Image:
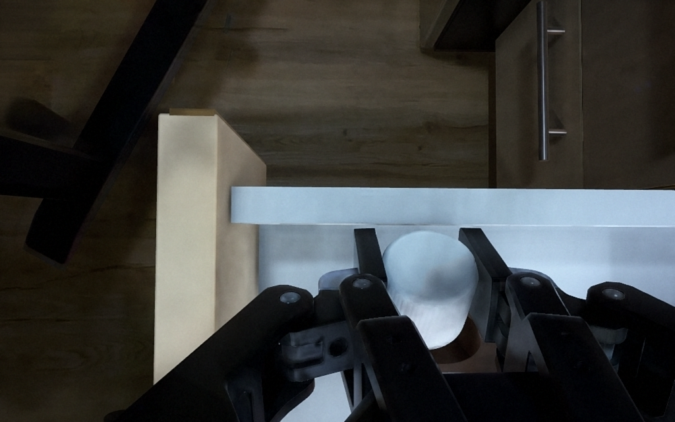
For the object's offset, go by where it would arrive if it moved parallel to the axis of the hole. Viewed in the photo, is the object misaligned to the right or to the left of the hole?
Left
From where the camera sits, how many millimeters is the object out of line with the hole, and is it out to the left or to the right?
5.6 mm, to the left
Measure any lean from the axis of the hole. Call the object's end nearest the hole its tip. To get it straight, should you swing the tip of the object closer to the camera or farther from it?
closer
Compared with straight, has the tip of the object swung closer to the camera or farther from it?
farther
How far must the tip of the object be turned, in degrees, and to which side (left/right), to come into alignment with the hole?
3 degrees, right
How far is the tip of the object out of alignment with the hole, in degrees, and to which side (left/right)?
3 degrees, left
